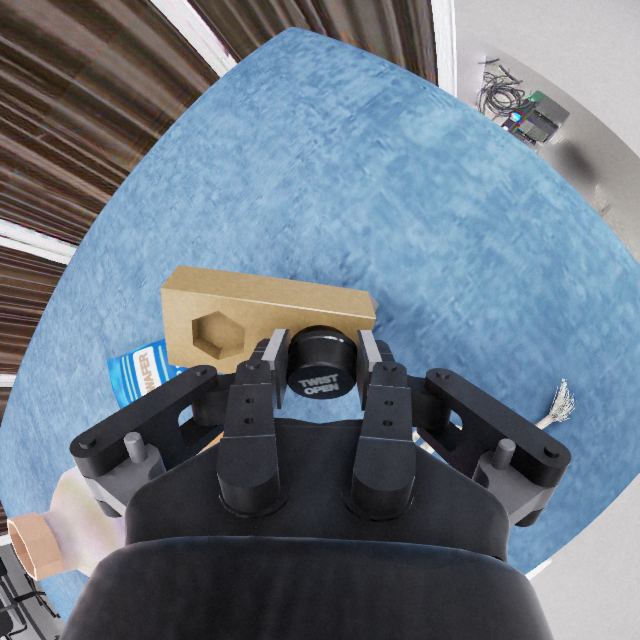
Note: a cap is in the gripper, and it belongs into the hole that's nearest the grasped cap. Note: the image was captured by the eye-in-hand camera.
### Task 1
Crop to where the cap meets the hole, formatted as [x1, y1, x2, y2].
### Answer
[230, 250, 410, 430]
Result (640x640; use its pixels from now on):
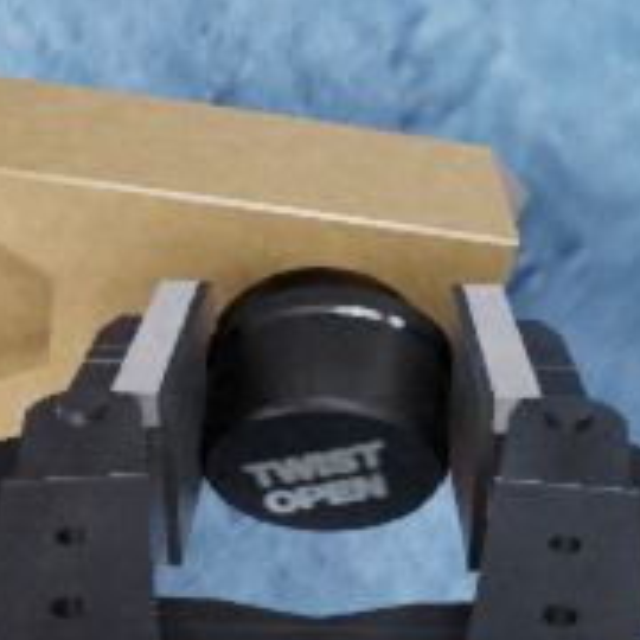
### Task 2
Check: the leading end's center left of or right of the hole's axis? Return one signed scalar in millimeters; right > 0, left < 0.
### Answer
2
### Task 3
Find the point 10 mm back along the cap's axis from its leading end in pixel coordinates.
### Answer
(328, 429)
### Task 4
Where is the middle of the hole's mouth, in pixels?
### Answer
(318, 357)
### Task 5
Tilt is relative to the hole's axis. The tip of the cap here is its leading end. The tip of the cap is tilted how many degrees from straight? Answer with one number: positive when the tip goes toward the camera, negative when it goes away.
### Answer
+14°
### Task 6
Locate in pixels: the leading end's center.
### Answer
(330, 366)
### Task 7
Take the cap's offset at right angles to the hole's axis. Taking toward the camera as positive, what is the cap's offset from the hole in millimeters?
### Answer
14 mm
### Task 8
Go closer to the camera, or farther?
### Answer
Farther.
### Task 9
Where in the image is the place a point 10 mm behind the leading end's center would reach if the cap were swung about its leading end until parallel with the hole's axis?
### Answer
(333, 416)
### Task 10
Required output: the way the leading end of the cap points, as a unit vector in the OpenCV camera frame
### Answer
[0.03, -0.74, 0.67]
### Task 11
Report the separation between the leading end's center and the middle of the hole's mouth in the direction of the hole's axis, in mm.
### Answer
19
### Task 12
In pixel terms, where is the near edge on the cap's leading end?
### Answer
(323, 285)
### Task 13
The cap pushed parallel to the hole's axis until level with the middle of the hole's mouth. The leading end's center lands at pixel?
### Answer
(325, 283)
